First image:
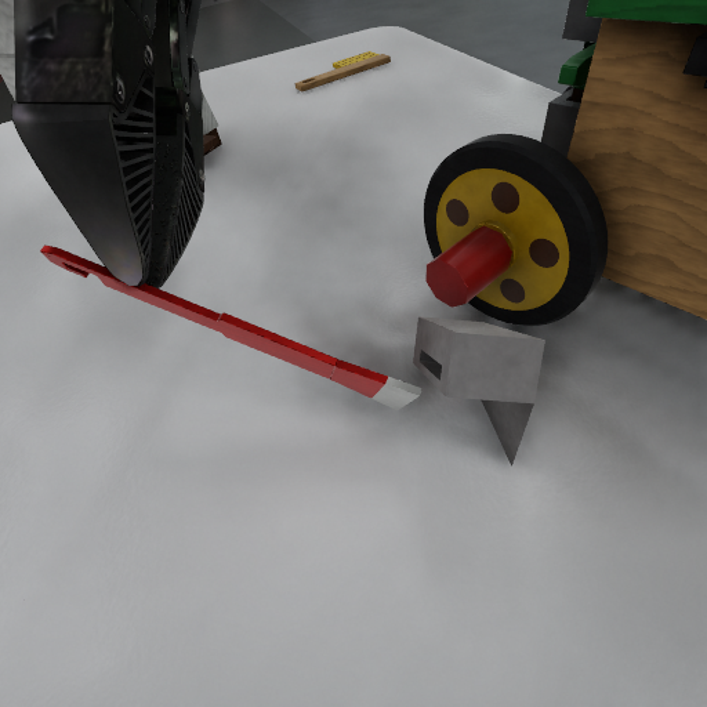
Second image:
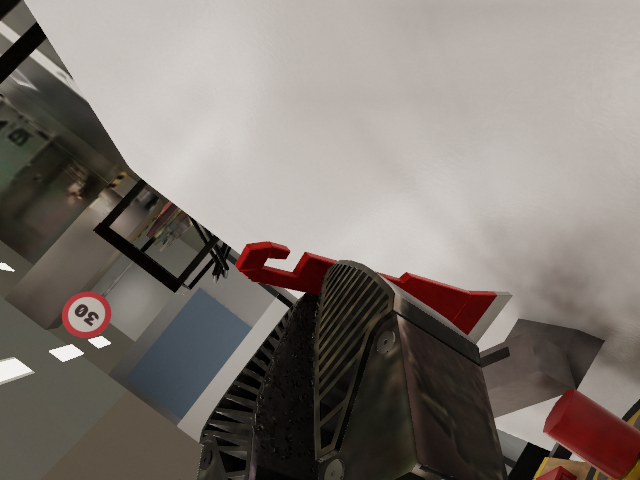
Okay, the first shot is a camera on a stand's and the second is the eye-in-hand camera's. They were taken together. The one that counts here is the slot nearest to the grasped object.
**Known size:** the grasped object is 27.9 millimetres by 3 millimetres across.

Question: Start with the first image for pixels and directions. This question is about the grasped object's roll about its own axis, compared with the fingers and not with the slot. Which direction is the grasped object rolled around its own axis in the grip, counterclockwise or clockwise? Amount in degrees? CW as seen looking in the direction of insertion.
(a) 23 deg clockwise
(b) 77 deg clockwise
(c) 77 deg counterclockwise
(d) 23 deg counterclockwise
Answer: d
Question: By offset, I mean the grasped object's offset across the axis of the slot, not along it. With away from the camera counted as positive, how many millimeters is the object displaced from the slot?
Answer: 15.1 mm
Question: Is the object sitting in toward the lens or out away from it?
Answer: out
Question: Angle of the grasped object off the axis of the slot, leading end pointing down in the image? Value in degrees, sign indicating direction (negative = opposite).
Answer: +18
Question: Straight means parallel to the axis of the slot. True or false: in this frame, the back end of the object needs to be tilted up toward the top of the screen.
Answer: False
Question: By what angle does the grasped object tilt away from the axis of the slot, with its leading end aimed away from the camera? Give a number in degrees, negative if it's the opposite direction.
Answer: -1
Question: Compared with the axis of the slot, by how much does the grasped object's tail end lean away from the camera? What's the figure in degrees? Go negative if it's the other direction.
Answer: +1
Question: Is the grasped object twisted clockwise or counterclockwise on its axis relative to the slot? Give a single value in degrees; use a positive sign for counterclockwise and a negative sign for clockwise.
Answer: +29
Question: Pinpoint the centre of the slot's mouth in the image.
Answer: [429, 363]
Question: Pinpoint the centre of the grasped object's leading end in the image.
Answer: [409, 400]
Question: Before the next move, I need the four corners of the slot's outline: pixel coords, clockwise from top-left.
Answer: [420, 349], [442, 365], [440, 380], [419, 361]
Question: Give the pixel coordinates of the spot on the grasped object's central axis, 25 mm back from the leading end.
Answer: [346, 374]
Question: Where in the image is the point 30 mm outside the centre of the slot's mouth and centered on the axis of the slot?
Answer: [340, 356]
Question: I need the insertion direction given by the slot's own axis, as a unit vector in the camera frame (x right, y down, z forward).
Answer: [0.99, 0.08, 0.07]
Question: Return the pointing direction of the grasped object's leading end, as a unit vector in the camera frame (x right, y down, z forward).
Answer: [0.92, 0.38, 0.04]
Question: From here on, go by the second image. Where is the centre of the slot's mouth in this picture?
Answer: [480, 363]
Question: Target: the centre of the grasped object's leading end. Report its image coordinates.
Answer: [492, 318]
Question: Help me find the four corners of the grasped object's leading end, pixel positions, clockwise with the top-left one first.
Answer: [508, 291], [513, 295], [476, 344], [471, 340]
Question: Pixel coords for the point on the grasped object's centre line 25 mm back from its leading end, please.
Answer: [463, 311]
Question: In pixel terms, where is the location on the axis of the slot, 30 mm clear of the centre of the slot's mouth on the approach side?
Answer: [435, 340]
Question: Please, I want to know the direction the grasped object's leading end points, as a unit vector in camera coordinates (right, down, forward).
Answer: [0.70, 0.22, 0.68]
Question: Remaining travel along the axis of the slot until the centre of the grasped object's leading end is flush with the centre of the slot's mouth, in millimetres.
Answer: 2.7 mm
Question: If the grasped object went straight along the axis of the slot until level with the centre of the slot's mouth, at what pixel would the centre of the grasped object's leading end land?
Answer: [495, 320]
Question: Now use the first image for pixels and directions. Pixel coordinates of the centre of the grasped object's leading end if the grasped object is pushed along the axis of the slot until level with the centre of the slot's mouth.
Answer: [416, 401]
